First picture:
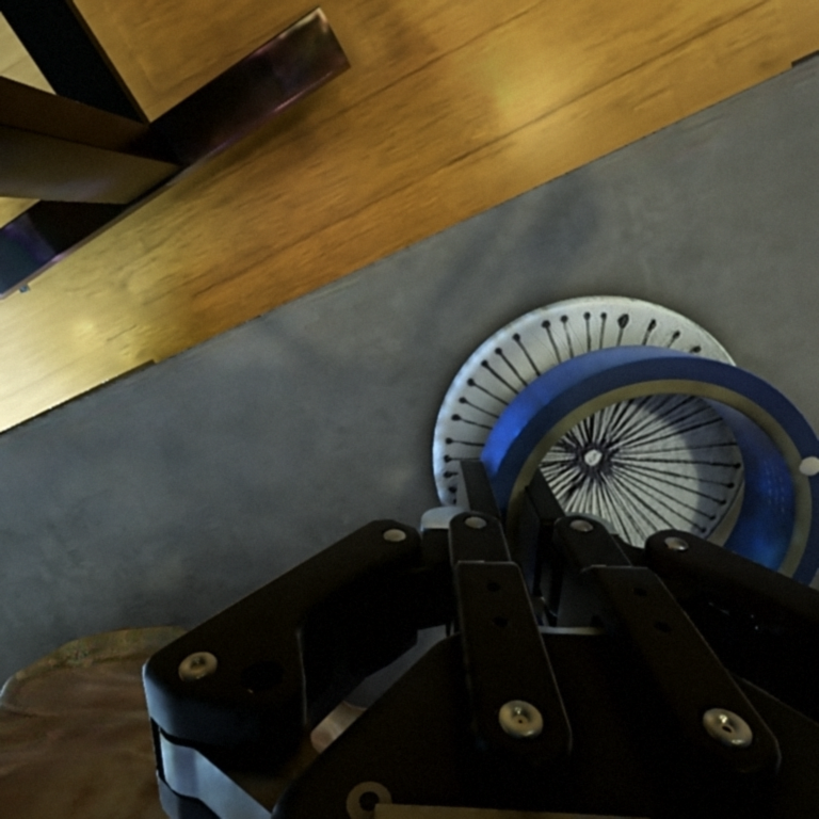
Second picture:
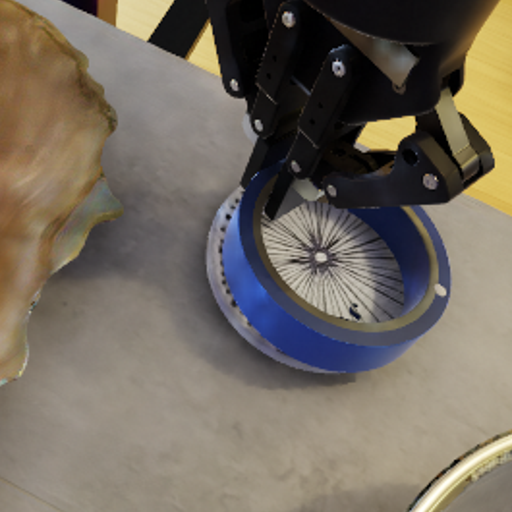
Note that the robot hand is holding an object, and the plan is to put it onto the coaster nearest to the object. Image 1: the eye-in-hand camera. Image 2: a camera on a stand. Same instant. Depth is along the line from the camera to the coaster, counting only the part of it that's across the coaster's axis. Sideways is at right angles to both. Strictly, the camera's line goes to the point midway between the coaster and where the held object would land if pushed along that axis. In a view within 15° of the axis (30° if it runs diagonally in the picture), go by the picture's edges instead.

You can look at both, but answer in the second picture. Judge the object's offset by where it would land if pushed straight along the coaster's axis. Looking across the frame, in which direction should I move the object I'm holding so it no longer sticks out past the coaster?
To the left.

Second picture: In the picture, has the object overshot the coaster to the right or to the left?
It has overshot to the right.

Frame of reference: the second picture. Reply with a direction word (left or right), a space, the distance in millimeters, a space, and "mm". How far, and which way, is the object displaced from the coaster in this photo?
right 5 mm

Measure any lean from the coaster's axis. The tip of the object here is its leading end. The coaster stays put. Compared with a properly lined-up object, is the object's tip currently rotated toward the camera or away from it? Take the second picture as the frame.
The tip is rotated 5° toward the camera.

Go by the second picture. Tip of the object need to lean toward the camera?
No

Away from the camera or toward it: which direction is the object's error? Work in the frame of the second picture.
Toward the camera.

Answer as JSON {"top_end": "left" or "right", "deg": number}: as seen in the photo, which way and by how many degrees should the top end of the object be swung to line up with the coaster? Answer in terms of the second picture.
{"top_end": "left", "deg": 3}
